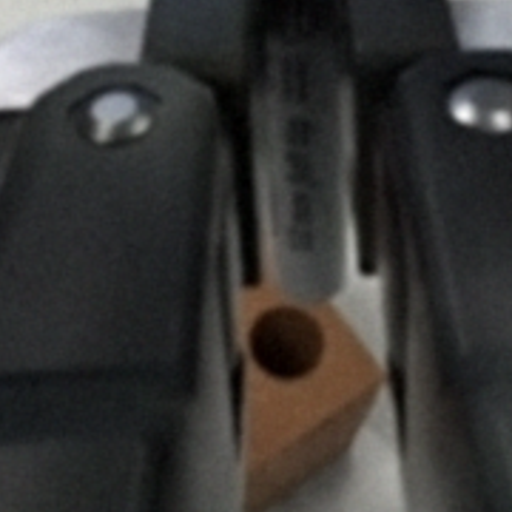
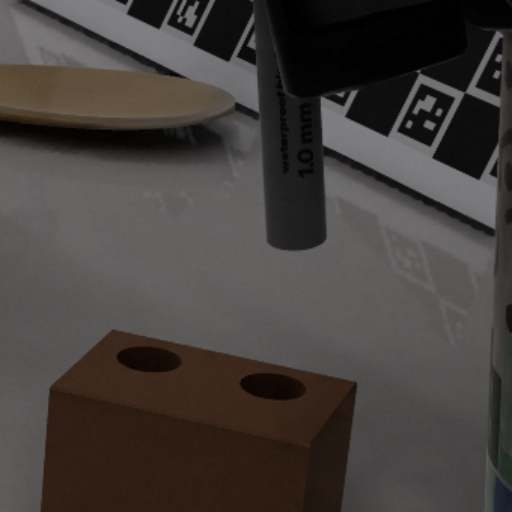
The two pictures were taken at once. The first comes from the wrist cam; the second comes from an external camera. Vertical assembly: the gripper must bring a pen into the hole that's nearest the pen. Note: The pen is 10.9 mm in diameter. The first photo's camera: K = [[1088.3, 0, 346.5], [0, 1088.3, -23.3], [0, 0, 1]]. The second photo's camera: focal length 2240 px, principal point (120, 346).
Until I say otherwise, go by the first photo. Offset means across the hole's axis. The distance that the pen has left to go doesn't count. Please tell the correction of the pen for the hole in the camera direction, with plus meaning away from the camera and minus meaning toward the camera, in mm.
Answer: +4.3 mm

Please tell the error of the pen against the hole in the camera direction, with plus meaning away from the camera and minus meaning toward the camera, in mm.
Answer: -4.3 mm

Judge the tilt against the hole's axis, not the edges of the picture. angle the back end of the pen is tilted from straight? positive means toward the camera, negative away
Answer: +3.4°

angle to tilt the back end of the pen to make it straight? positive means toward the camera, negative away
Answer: -3.4°

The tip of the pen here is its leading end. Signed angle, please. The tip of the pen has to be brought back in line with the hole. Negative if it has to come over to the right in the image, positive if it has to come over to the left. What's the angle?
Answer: 10.5°

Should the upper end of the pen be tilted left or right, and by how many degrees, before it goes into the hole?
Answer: Right, 10.5 degrees
